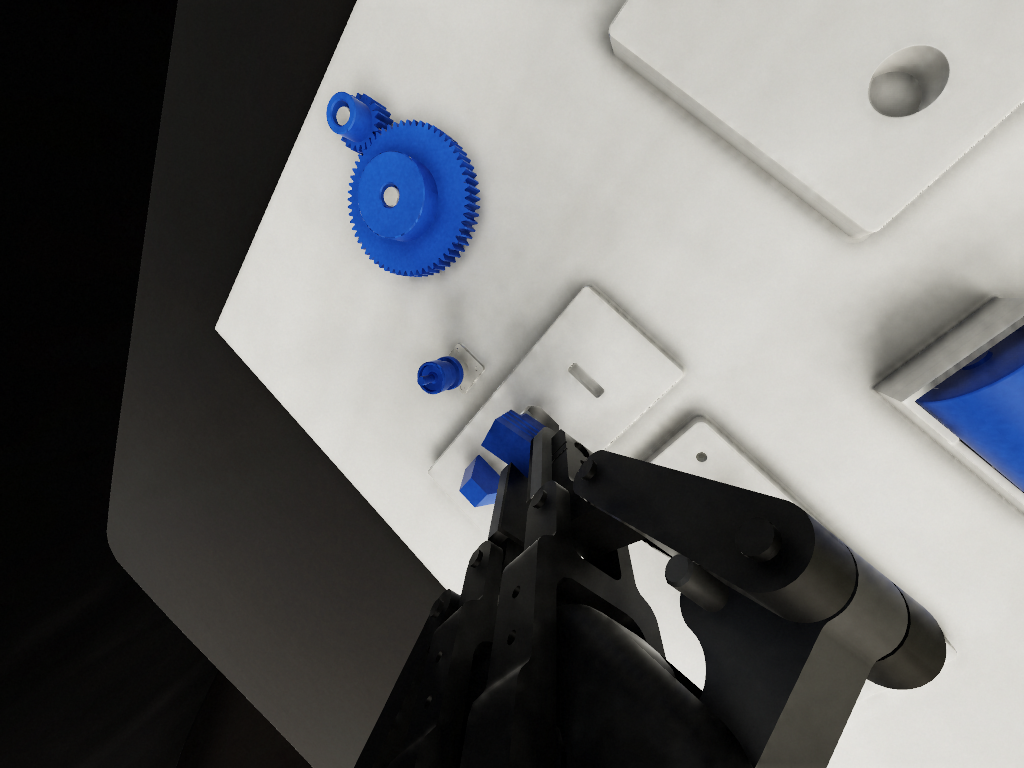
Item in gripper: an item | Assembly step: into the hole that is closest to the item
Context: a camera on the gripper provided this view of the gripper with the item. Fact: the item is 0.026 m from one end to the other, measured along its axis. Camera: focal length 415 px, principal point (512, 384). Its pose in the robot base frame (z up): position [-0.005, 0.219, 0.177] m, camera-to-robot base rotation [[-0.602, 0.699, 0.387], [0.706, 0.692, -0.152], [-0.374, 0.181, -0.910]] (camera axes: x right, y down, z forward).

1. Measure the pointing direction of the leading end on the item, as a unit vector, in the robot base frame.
[0.01, 0.00, -1.00]
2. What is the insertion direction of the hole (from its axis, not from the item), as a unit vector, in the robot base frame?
[0.00, 0.00, -1.00]
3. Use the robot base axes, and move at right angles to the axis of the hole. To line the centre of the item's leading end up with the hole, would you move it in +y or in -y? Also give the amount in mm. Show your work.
Move right ≈ 2.4 mm, along [-0.65, 0.76, 0.00]
Move down in the image ≈ -1.8 mm, along [0.76, 0.65, 0.00]
y: 2.4 × 0.76 + -1.8 × 0.65 = 0.7 mm
So: +y, 0.7 mm
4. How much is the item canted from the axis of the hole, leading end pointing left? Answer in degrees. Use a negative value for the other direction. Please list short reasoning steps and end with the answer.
Leading end at (533, 429)
20 mm back along its center line: (516, 443)
If it were straight, that would be at (516, 444)
The difference has a component of 0.4 px right
At about 2.5 px/mm, that's 0.4 / 2.5 = 0.2 mm
Its tail end leans asin(0.2 / 20) = 1° that way, so its leading end points left
So: 1
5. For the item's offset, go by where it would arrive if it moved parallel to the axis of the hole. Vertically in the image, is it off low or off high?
Low
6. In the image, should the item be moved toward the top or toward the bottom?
Top
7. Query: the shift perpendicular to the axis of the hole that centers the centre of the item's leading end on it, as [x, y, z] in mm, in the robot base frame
[-2.9, 0.6, 0.0]
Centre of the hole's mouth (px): (541, 423)
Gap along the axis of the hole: 2.9 mm
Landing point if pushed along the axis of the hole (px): (536, 427)
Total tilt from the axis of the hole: 1°
